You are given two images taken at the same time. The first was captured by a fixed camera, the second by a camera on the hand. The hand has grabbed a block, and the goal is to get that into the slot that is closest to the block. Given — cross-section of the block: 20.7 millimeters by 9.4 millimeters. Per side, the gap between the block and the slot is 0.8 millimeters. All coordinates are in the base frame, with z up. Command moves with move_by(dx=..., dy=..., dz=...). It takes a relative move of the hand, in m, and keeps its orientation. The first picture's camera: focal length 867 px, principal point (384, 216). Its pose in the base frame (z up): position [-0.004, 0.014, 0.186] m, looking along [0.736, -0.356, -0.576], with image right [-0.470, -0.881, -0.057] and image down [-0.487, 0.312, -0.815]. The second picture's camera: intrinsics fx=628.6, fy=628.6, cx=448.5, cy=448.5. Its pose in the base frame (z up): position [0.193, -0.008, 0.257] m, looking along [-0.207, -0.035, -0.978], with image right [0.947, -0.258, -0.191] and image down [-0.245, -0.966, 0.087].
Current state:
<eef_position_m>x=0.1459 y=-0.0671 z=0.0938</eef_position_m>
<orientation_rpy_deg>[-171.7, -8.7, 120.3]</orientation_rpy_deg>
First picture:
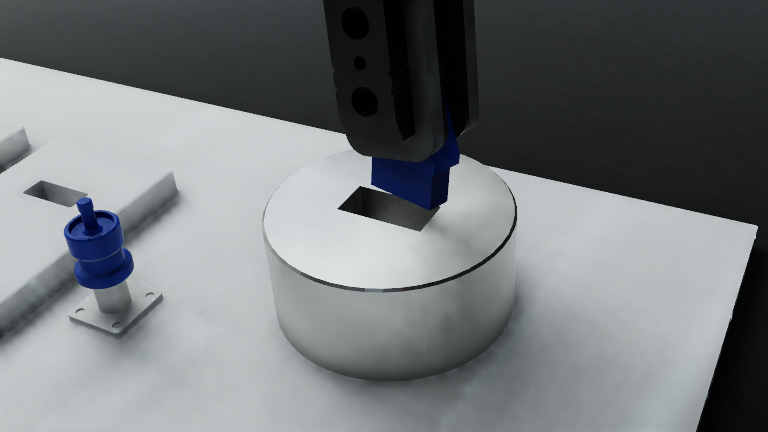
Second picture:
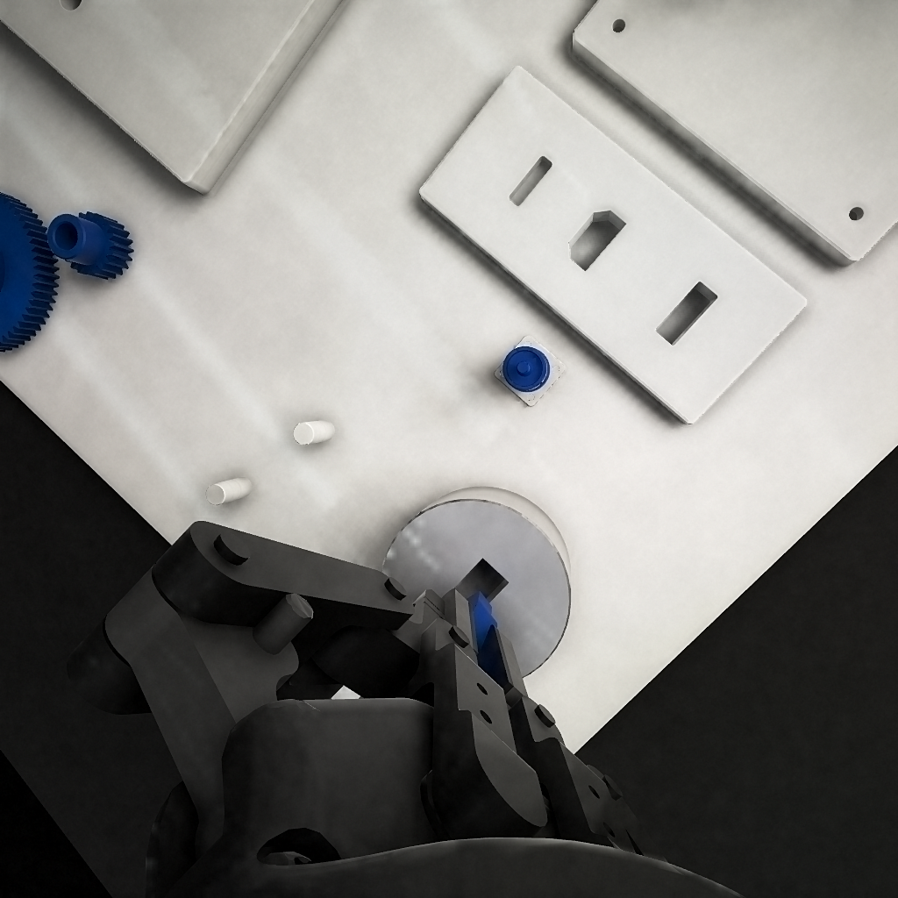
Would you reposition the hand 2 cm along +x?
move_by(dx=0.0200, dy=0.0000, dz=0.0000)
